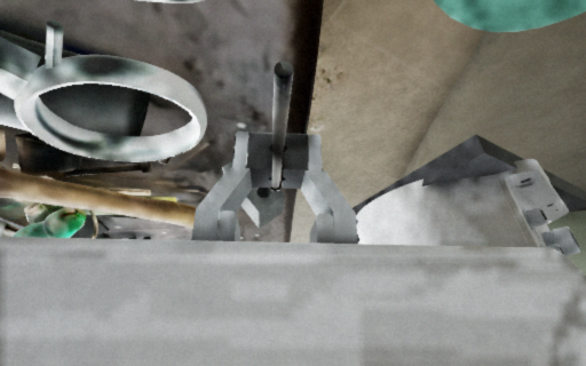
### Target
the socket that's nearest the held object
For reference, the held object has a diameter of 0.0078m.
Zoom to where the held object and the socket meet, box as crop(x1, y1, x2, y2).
crop(240, 120, 360, 240)
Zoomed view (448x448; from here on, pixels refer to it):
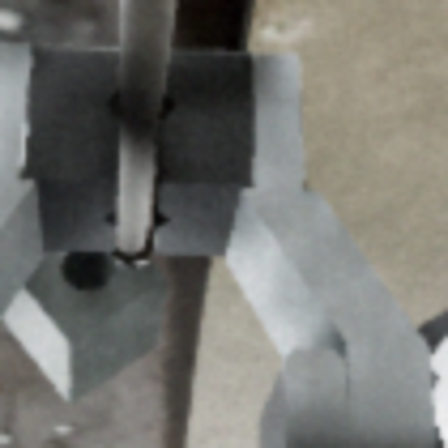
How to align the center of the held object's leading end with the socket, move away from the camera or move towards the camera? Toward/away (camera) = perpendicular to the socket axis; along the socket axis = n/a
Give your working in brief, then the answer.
Leading end at (130, 244), socket at (87, 267)
Gap along the axis ≈ 2.1 mm
Pushed straight in, it lands at (129, 250)
Its miss has a component of 17.8 px away from the camera
Scale that way ≈ 5.28 px/mm
Offset = 17.8 / 5.28 = 3.4 mm
=> Towards
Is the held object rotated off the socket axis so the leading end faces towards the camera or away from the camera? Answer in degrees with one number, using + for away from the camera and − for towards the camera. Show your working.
If it were straight, the held object would be seen about 29° from end-on
It's seen about 12° from end-on
Its back end leans 29 - 12 = 17° towards the camera, so its leading end points away from the camera
=> 17
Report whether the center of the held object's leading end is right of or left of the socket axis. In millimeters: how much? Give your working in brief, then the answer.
Leading end at (130, 244), socket at (87, 267)
Gap along the axis ≈ 2.1 mm
Pushed straight in, it lands at (129, 250)
Its miss has a component of 41.6 px right
Scale that way ≈ 6.02 px/mm
Offset = 41.6 / 6.02 = 6.9 mm
=> 6.9 mm right
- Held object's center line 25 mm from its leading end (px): (132, 210)
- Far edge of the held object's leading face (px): (130, 221)
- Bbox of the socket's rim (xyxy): [61, 244, 114, 291]
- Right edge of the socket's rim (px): (114, 268)
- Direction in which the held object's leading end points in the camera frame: [-0.07, 0.21, 0.98]
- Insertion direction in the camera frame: [-0.07, 0.49, 0.87]
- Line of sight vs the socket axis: 28 deg
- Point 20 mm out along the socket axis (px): (87, 205)
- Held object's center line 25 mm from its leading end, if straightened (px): (135, 162)
